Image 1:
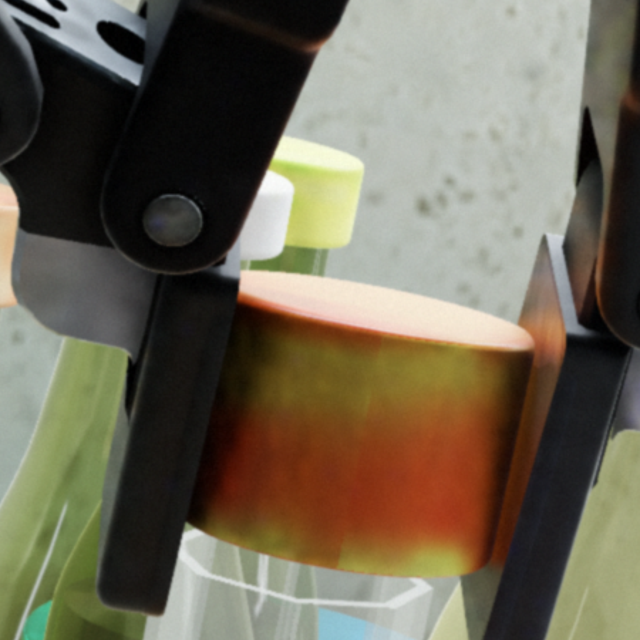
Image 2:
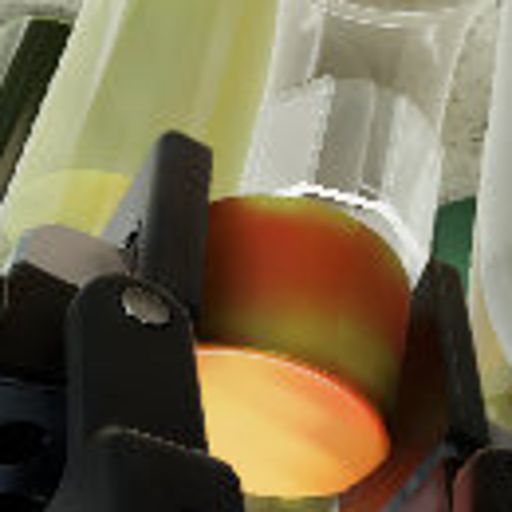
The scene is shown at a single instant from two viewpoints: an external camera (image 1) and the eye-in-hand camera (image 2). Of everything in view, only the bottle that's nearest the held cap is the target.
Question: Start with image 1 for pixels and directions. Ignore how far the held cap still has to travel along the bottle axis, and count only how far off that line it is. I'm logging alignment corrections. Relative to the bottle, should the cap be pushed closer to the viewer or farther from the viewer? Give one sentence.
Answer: It should be pushed closer to the viewer.
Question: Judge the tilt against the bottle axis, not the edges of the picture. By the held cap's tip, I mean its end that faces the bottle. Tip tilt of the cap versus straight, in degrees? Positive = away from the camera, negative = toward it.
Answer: -2°
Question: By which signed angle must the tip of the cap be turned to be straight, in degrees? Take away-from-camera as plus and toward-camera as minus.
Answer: +2°
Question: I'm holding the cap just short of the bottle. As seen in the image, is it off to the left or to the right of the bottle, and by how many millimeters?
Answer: To the right, 3 mm
